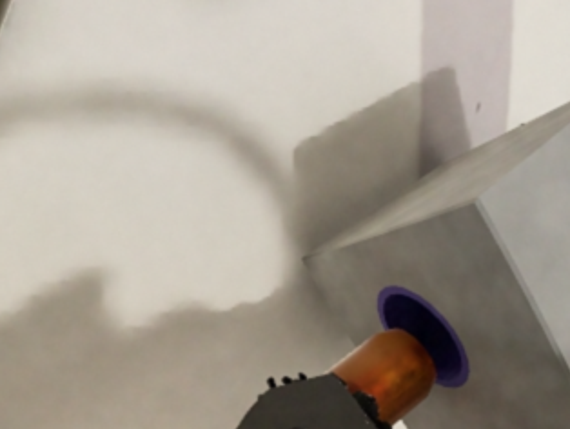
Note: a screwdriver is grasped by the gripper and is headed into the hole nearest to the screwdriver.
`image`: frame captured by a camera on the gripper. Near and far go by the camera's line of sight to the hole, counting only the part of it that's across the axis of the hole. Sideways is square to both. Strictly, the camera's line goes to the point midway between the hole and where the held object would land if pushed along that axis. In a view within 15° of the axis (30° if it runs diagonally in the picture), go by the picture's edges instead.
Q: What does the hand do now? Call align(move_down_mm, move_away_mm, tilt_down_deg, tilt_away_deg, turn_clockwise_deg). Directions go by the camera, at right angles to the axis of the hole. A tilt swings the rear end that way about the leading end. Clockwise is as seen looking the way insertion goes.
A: align(-1.7, -1.8, 0, -2, 0)
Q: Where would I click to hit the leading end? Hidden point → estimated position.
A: (412, 355)
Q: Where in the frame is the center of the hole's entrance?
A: (420, 338)
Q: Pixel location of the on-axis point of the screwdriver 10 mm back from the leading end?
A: (377, 384)
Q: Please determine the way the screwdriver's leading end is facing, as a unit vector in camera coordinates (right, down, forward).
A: [0.78, -0.48, 0.40]
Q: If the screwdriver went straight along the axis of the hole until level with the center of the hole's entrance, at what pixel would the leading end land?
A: (423, 346)
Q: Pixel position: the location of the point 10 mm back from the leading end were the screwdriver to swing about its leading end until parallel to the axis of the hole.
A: (378, 384)
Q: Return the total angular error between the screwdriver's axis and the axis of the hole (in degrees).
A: 2°
